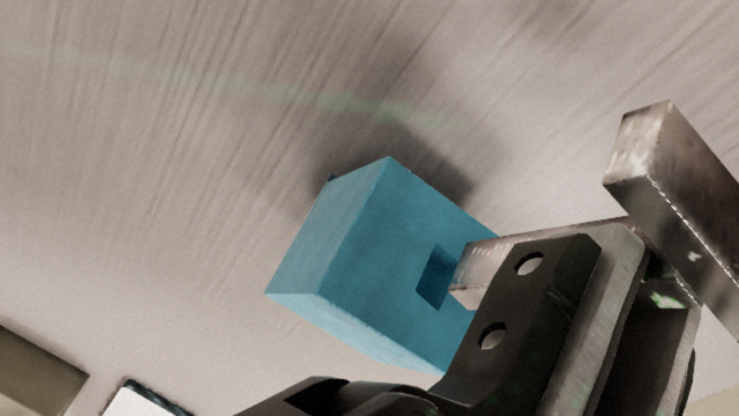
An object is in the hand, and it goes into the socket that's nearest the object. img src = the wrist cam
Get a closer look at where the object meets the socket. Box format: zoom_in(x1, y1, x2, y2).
zoom_in(330, 200, 520, 390)
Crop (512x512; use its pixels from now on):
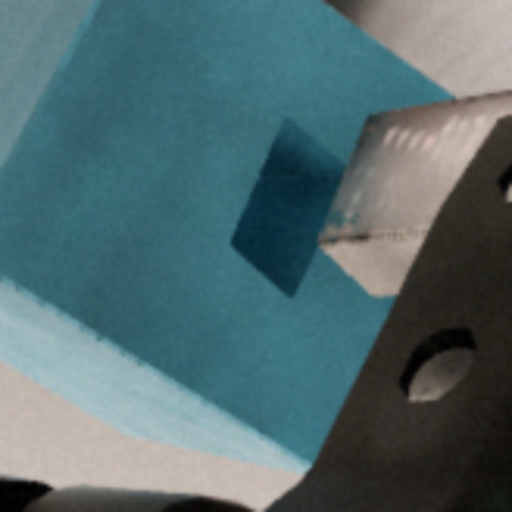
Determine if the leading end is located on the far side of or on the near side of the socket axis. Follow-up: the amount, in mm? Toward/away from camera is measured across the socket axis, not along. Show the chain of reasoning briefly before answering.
Leading end at (368, 205), socket at (289, 207)
Gap along the axis ≈ 21.6 mm
Pushed straight in, it lands at (246, 210)
Its miss has a component of 43.3 px to the near side
Scale that way ≈ 8.56 px/mm
Offset = 43.3 / 8.56 = 5.1 mm
=> near side, 5.1 mm
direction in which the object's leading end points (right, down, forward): [-0.50, 0.14, 0.86]
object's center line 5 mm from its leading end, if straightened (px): (401, 203)
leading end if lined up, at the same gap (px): (415, 201)
